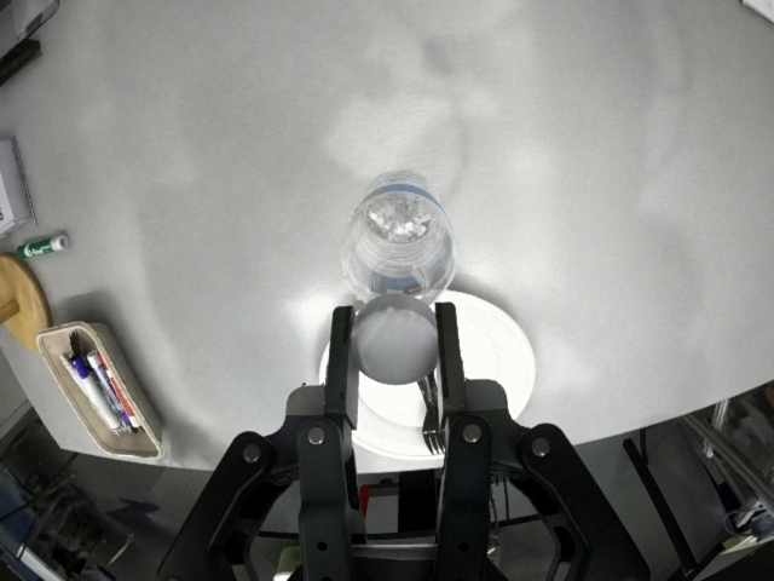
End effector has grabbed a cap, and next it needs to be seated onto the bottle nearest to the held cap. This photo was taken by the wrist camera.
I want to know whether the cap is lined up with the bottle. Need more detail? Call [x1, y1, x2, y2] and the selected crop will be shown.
[330, 230, 490, 390]
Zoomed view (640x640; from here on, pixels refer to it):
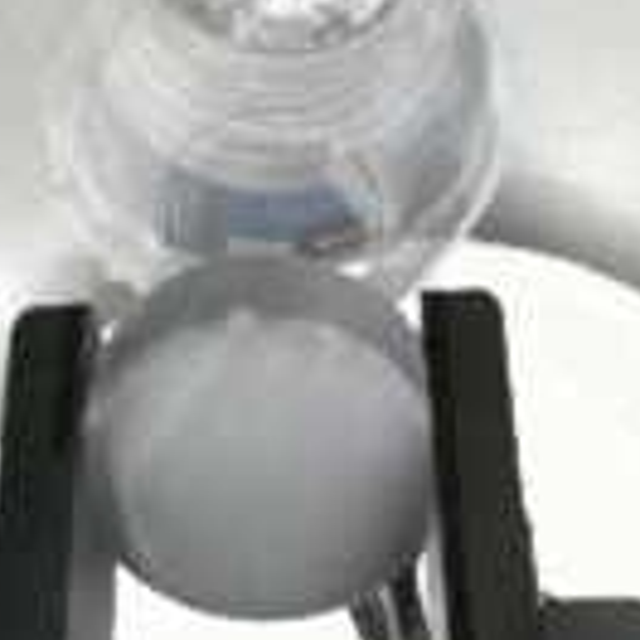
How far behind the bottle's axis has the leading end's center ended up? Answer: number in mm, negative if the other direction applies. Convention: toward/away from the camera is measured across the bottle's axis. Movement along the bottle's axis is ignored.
2
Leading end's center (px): (265, 405)
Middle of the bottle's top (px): (270, 263)
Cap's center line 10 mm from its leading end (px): (261, 469)
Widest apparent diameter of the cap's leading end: 347 px
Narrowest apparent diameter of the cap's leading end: 297 px
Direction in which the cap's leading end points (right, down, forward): [0.05, -0.42, 0.91]
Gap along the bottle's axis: 26 mm
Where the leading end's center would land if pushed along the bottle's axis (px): (269, 277)
